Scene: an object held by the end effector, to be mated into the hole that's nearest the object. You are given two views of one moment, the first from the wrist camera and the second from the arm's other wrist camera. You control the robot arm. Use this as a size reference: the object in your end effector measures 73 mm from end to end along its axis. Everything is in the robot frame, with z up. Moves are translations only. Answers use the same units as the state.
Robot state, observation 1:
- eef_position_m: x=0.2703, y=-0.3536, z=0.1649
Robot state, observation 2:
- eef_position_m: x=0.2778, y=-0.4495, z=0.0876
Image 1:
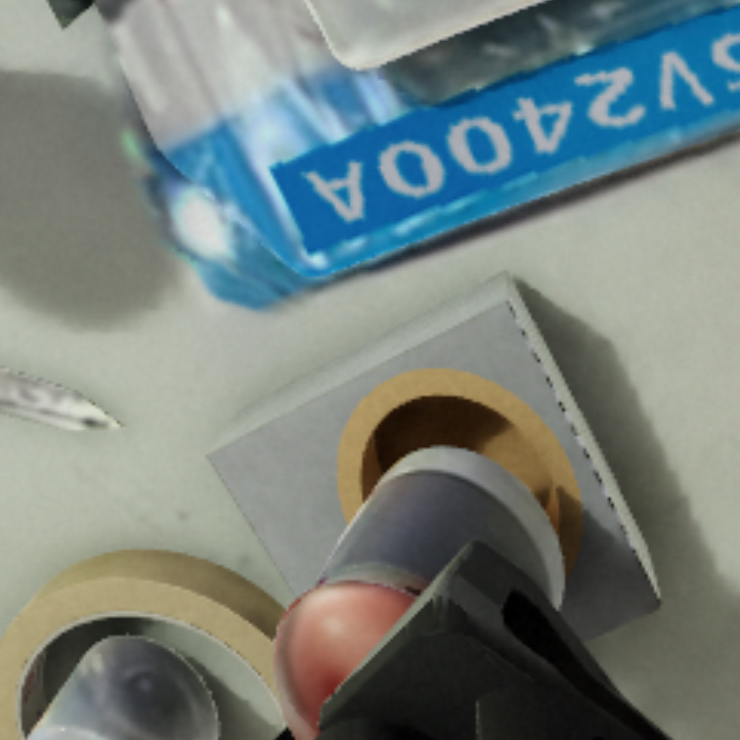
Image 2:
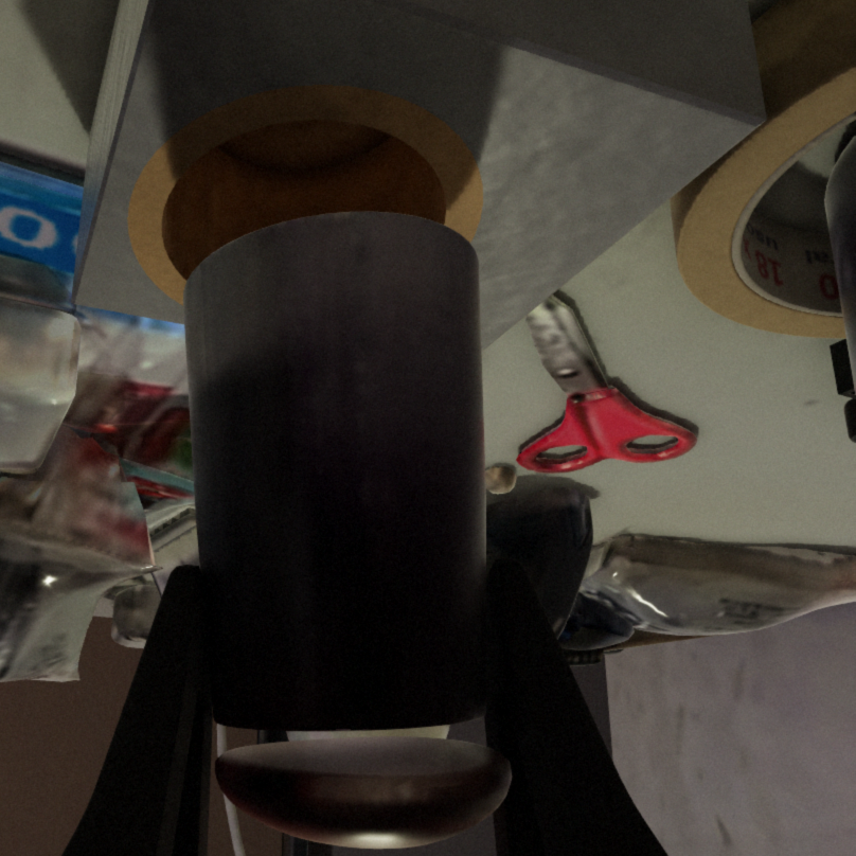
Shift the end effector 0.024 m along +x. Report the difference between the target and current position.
x=0.0240, y=0.0000, z=0.0000
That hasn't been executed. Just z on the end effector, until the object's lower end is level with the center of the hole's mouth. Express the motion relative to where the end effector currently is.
x=0.0000, y=0.0000, z=-0.0129
